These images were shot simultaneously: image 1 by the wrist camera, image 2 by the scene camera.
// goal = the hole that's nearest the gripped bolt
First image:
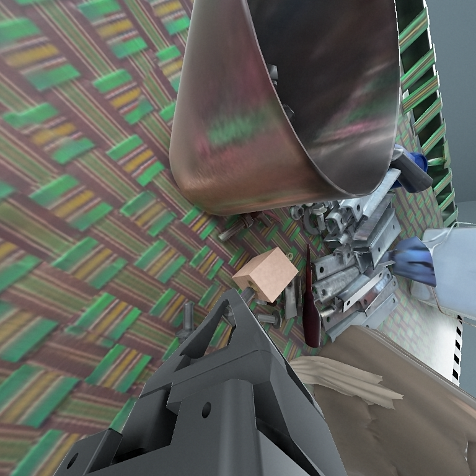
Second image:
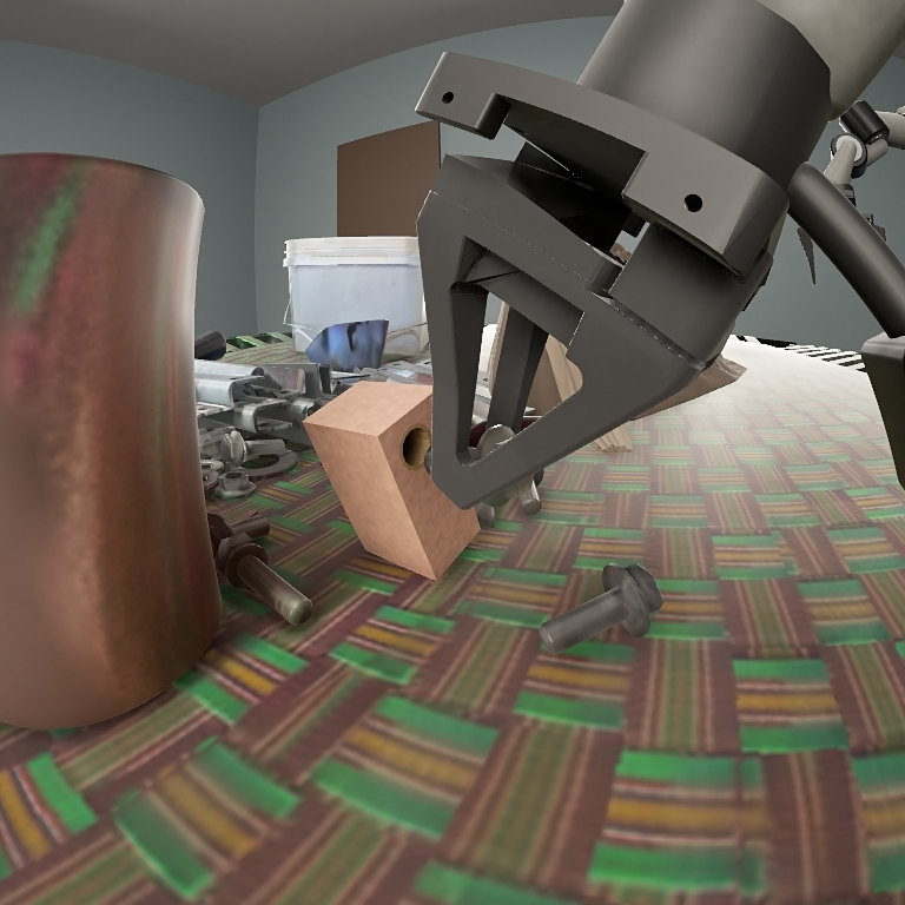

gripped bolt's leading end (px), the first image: [251, 289]
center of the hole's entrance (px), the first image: [253, 286]
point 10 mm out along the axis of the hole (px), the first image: [245, 293]
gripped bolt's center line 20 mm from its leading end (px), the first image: [238, 305]
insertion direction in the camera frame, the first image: [0.72, -0.56, 0.40]
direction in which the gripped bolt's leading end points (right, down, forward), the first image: [0.67, -0.57, 0.48]
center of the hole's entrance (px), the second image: [416, 447]
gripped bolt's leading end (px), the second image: [431, 459]
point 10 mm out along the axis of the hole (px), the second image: [439, 451]
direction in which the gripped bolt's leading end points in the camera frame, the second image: [-0.78, -0.06, 0.63]
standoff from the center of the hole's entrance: 1.5 mm
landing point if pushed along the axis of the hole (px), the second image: [428, 459]
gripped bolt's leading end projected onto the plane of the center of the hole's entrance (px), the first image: [252, 288]
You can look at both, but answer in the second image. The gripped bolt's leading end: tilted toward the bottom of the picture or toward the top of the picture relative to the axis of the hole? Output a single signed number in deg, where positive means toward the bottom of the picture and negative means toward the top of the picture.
5.1
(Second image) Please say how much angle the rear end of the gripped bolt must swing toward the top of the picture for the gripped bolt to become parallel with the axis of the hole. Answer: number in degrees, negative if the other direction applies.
-5.1
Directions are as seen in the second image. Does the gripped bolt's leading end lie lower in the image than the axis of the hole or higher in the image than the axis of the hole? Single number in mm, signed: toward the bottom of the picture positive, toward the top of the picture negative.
3.1
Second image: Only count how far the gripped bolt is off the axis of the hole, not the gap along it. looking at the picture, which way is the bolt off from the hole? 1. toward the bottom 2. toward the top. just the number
1
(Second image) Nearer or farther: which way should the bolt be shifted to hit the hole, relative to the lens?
Nearer
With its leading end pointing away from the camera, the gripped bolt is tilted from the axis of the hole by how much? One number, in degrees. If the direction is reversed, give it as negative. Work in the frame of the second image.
1.7
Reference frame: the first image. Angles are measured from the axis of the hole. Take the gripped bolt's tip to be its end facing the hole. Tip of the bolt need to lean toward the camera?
Yes
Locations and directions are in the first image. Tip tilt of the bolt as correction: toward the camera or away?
As correction, the tip should be tilted 4.2° toward the camera.
